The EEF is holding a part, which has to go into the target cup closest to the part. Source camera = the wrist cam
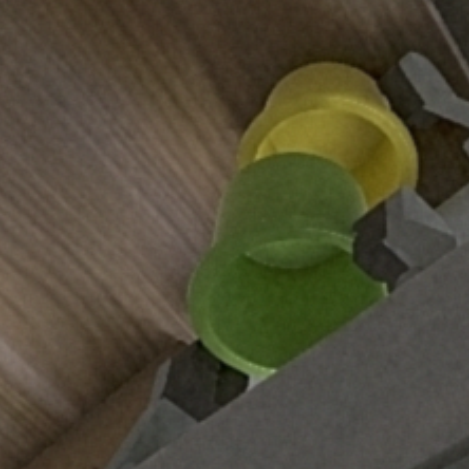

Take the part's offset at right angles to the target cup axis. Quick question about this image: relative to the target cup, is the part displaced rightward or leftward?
It's displaced leftward.

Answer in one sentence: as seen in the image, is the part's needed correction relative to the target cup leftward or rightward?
Its needed correction is rightward.

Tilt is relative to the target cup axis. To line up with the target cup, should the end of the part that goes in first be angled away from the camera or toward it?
away

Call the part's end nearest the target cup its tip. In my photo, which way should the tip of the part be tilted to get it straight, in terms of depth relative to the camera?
Away from the camera

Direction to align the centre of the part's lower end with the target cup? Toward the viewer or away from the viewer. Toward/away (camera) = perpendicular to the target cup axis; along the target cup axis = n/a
away

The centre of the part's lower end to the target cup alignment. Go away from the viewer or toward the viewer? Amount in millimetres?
5.5 mm away

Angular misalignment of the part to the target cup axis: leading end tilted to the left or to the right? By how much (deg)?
3° left

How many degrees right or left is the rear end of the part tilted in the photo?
3° right.

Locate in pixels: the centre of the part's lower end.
[292, 212]

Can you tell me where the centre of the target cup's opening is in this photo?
[326, 175]

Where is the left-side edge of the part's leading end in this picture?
[218, 212]

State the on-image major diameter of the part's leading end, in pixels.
147

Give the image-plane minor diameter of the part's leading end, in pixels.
117

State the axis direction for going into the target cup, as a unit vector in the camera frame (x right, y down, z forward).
[0.03, -0.53, 0.85]

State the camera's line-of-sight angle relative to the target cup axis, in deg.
31

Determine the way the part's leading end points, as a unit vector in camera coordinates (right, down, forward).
[-0.03, -0.58, 0.81]

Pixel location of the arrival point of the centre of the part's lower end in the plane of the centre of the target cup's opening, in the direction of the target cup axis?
[296, 158]

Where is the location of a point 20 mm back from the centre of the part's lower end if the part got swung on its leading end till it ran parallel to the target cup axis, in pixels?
[289, 257]

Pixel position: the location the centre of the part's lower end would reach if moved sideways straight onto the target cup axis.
[326, 230]
